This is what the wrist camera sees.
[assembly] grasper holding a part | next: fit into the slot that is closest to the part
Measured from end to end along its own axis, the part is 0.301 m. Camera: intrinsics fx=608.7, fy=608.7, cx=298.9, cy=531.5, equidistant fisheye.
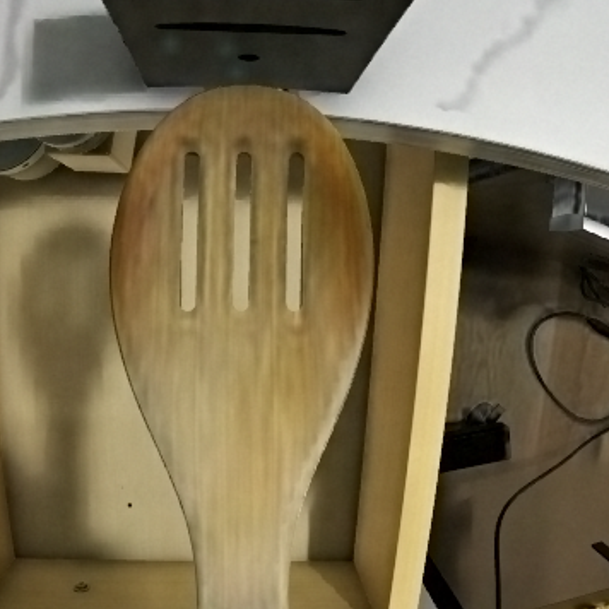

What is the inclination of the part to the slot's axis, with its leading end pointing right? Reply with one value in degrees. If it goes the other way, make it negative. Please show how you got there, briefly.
Leading end at (247, 85)
50 mm back along its center line: (241, 275)
If it were straight, that would be at (238, 278)
The difference has a component of 3.3 px right
At about 4.21 px/mm, that's 3.3 / 4.21 = 0.8 mm
Its back end leans asin(0.8 / 50) = 1° that way, so its leading end points left
Final answer: -1
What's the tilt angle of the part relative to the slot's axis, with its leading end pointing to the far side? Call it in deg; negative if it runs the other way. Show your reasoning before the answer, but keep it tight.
If it were straight, the part would be seen about 72° from end-on
It's seen about 62° from end-on
Its back end leans 72 - 62 = 10° to the near side, so its leading end points to the far side
Final answer: 10
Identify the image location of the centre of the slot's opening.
(250, 28)
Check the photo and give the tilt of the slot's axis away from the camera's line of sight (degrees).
67°
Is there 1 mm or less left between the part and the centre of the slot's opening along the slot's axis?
No
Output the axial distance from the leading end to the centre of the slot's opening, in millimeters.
16.2 mm
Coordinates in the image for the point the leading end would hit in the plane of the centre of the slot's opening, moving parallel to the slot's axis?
(251, 28)
